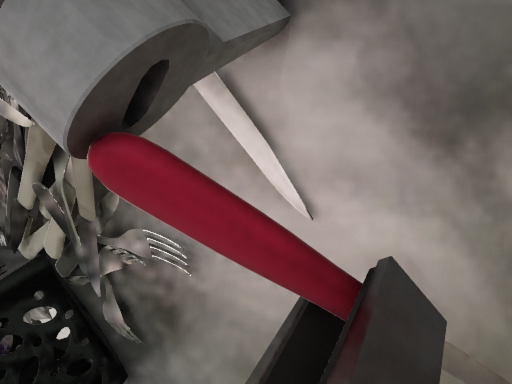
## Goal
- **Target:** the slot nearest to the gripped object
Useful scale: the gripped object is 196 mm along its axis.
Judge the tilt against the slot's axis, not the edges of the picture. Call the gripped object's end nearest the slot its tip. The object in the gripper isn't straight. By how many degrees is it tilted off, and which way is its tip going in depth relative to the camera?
17.2°, tip toward the camera

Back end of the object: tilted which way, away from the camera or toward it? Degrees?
Away from the camera, 17.2°

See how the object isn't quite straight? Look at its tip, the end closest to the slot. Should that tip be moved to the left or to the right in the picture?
Right

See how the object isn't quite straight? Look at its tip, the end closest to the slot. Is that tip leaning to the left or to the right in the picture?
Left

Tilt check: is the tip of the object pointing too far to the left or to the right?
left

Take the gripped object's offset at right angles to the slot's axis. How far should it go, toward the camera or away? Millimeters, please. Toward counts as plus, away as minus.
-2 mm

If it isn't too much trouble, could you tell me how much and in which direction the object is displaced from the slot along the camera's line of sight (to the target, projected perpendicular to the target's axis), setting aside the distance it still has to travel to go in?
2 mm toward the camera

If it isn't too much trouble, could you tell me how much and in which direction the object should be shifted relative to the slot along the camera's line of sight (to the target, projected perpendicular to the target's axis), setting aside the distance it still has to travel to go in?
2 mm away from the camera

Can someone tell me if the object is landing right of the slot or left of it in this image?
It's landing left of it.

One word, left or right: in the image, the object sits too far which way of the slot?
left

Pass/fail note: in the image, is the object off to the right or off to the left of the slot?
Off to the left
